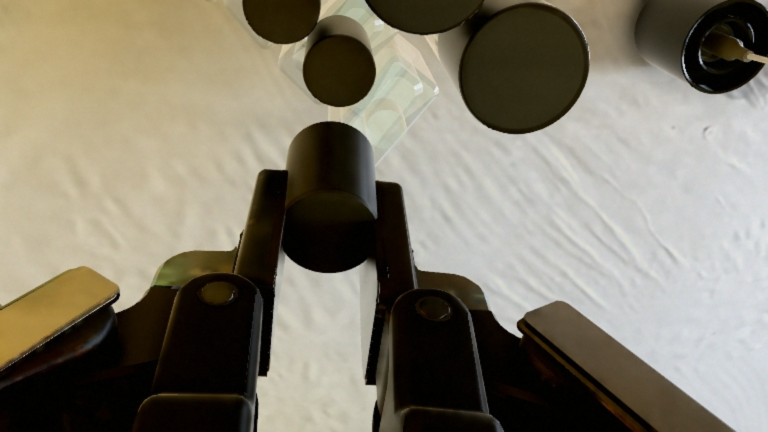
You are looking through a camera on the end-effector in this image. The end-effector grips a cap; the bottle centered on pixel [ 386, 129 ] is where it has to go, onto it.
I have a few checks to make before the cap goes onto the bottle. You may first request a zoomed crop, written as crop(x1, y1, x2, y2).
crop(110, 0, 440, 330)
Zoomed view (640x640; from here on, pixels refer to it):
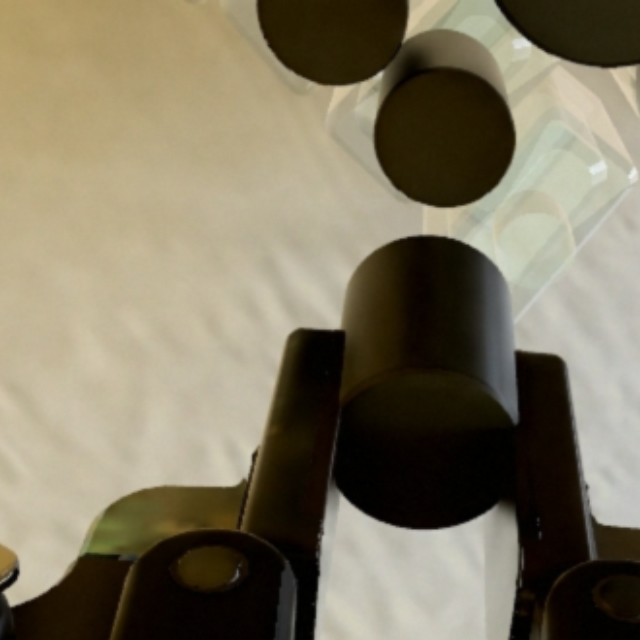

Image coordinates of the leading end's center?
(428, 311)

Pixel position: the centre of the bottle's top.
(535, 251)

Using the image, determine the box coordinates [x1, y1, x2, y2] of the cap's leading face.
[343, 235, 512, 381]

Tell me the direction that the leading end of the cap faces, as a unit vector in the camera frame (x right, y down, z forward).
[-0.05, -0.58, 0.81]

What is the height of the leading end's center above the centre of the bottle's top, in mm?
49 mm

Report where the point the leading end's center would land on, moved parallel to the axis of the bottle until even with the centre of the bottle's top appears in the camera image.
(428, 182)

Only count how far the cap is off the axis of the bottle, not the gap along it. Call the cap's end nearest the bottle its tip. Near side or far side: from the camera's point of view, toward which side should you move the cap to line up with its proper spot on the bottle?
Far side

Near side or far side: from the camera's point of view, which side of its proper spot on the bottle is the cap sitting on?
Near side

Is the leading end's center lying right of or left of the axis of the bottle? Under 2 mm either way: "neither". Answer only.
left

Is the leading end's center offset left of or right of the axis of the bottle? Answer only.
left

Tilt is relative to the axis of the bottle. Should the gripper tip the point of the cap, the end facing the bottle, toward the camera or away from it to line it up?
Away from it

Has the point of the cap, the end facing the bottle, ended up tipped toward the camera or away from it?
Toward the camera
